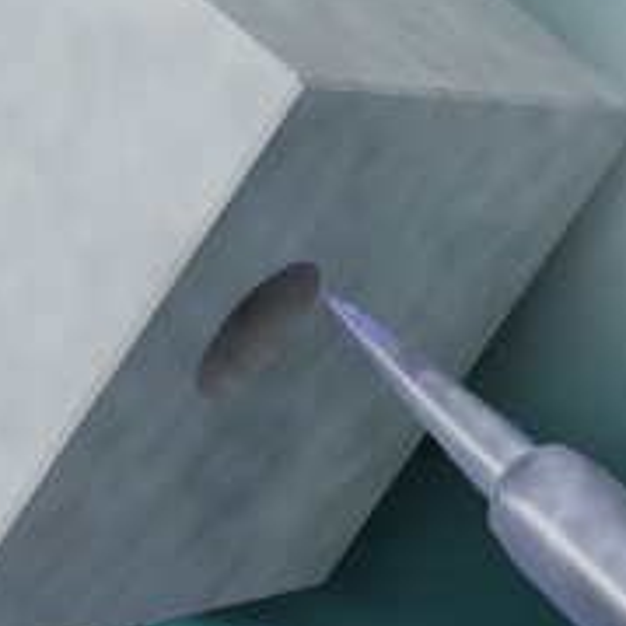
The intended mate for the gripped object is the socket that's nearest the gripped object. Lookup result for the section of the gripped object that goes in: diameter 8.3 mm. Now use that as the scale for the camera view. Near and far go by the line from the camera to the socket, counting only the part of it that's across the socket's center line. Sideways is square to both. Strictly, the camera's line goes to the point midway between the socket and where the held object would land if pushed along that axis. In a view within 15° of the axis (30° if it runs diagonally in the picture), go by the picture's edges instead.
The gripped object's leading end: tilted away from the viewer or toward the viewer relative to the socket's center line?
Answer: Away
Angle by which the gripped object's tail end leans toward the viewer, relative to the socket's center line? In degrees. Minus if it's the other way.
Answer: 12
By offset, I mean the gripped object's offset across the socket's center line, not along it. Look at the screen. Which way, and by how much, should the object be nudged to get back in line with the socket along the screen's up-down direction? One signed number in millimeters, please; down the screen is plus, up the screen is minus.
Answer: +4.7 mm
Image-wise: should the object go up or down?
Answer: Down
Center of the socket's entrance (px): x=259, y=329
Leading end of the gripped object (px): x=324, y=292
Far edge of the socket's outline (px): x=282, y=349
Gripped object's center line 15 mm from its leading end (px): x=462, y=423
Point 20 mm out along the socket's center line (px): x=468, y=516
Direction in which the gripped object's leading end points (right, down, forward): [-0.67, -0.48, 0.57]
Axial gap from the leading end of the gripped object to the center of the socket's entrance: 1.9 mm
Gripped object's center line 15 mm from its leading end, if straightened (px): x=482, y=431
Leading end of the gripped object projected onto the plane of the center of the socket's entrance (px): x=304, y=275
